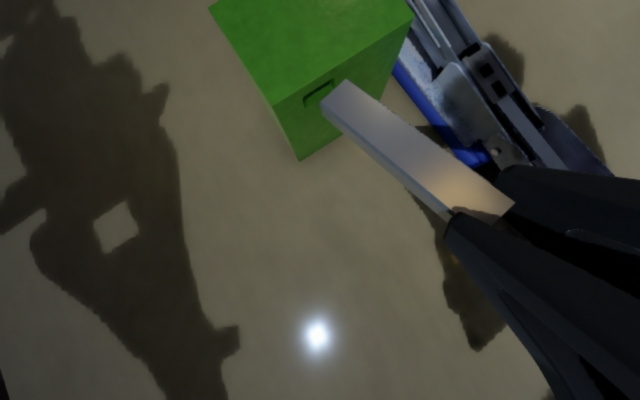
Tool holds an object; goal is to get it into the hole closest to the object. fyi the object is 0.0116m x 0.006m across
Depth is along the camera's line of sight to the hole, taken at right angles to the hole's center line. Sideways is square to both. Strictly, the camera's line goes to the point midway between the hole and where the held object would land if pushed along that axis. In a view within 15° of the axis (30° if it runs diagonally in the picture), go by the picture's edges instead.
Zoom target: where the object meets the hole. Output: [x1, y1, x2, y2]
[200, 0, 470, 270]
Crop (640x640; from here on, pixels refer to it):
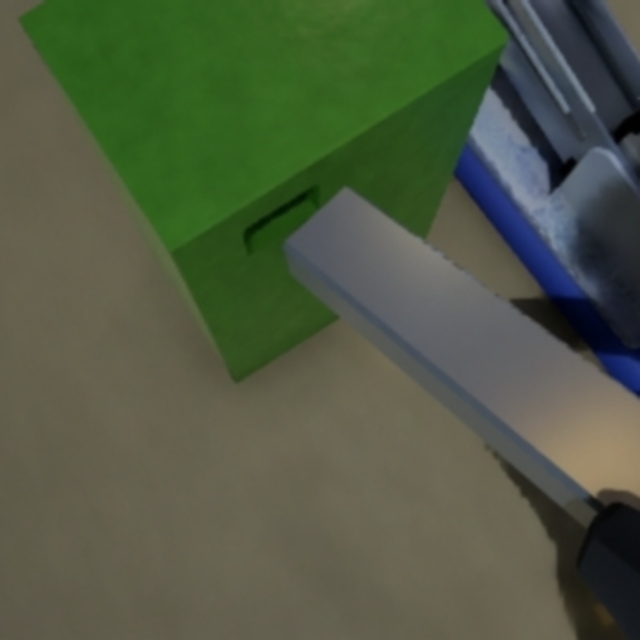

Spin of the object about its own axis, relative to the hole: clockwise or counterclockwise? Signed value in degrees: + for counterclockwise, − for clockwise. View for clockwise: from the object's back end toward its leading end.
1

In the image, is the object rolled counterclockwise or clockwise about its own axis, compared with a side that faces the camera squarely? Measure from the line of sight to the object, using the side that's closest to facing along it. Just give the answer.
Clockwise
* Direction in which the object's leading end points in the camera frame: [-0.64, -0.68, 0.34]
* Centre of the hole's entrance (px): (282, 220)

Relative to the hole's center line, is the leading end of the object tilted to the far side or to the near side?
Far side

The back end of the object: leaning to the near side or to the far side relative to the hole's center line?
Near side

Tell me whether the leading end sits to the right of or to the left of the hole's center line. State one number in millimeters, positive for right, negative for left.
3.2
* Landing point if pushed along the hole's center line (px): (291, 190)
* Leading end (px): (319, 230)

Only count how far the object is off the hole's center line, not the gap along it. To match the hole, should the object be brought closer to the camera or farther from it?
Farther

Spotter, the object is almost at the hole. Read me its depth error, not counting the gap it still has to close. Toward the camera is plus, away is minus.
+4.4 mm
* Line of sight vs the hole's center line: 63 degrees

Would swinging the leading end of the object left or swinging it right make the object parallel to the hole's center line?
Right

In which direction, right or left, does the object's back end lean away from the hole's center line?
Right
